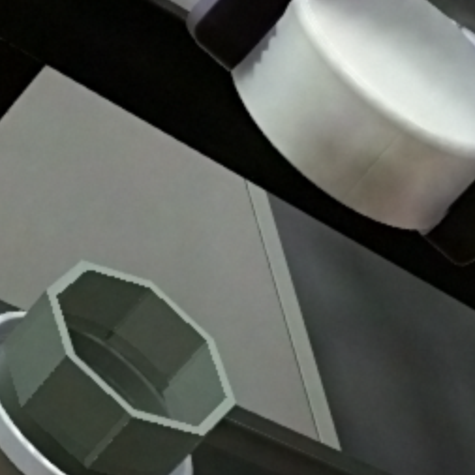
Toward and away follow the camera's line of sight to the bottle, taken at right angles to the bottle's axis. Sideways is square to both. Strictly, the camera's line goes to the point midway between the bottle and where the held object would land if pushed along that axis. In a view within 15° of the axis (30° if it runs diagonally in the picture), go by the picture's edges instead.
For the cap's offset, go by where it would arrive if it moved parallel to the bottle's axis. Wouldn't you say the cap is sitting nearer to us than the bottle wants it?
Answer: No
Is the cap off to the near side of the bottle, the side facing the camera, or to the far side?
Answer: far
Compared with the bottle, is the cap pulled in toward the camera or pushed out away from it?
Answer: Pushed out
